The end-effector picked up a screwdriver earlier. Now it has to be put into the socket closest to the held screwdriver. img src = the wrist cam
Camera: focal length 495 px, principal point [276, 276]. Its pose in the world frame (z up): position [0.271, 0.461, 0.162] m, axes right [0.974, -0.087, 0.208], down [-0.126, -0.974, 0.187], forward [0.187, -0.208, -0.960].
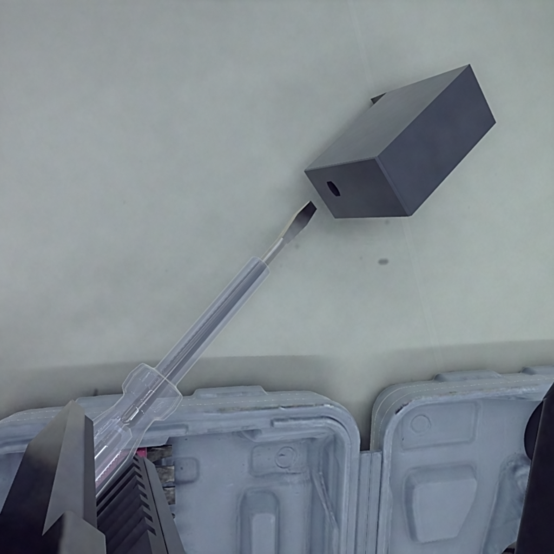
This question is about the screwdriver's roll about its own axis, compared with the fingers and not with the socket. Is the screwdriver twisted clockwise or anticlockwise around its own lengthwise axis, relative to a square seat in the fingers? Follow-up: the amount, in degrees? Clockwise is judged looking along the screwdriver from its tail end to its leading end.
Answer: Hard to tell from this view: somewhere between 26° clockwise and 4° anticlockwise. I'd look again from closer, or from another side.
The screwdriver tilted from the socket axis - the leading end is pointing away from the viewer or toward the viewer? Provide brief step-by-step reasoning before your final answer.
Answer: If it were straight, the screwdriver would be seen about 63° from end-on
It's seen about 61° from end-on
Its tail end leans 63 - 61 = 2° toward the viewer, so its leading end points away from the viewer
So: Away
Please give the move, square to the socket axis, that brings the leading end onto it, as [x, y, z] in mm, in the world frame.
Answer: [0.7, 0.3, 2.4]
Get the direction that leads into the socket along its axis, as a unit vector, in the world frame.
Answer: [0.79, 0.54, -0.29]
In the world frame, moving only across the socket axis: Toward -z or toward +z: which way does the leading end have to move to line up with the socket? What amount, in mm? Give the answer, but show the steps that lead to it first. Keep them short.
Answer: Move toward the bottom of the picture ≈ 0.8 mm, along [0.60, -0.76, 0.23]
Move away from the viewer ≈ -2.4 mm, along [-0.10, -0.36, -0.93]
z: 0.8 × 0.23 + -2.4 × -0.93 = 2.4 mm
So: +z, 2.4 mm
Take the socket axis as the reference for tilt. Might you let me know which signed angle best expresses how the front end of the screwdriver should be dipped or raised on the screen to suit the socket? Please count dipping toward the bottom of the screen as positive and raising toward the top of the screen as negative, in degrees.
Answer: +4°
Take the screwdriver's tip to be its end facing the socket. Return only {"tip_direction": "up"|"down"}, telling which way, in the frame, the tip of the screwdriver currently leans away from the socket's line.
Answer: {"tip_direction": "up"}
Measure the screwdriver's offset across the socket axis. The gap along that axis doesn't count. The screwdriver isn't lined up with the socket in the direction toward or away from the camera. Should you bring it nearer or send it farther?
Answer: Nearer
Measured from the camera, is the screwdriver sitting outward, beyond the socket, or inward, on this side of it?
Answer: Outward
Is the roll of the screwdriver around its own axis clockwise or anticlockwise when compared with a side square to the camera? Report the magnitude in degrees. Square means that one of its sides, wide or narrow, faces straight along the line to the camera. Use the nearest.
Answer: Unclear from this view: somewhere between 51° clockwise and 21° clockwise. I'd look again from closer, or from another side.
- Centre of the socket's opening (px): [333, 188]
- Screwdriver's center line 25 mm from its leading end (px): [256, 270]
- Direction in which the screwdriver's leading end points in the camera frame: [0.60, -0.72, 0.35]
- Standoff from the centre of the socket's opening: 6.5 mm
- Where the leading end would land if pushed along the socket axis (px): [328, 189]
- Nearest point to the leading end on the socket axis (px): [318, 204]
